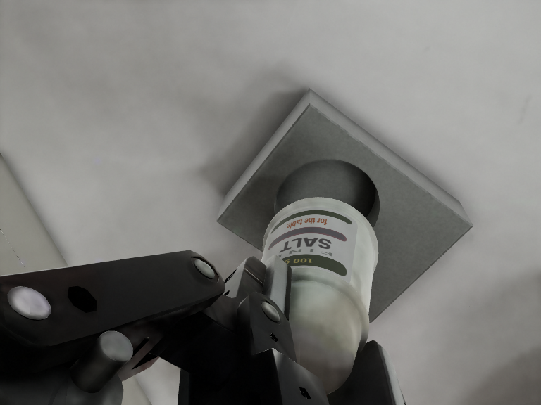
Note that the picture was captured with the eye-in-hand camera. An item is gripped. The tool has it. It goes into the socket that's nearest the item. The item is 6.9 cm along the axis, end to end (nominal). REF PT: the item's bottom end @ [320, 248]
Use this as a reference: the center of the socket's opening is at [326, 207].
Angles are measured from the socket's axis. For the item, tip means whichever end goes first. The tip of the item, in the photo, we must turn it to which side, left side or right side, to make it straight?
left

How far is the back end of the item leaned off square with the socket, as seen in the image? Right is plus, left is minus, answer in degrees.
-5°

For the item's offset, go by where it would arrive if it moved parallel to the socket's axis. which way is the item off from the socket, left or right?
left

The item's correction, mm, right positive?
3.5 mm

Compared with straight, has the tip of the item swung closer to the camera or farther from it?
farther

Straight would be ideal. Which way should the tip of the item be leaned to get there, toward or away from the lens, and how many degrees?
Toward the lens, 2°

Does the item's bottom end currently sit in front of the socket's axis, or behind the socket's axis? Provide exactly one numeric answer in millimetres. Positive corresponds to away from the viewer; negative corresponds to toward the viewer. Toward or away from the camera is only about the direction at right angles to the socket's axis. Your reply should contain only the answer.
4.1

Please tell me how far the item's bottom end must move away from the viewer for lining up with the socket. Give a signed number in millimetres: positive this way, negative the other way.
-4.1
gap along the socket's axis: 27.1 mm
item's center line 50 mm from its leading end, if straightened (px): [323, 330]
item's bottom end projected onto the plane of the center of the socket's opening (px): [319, 216]
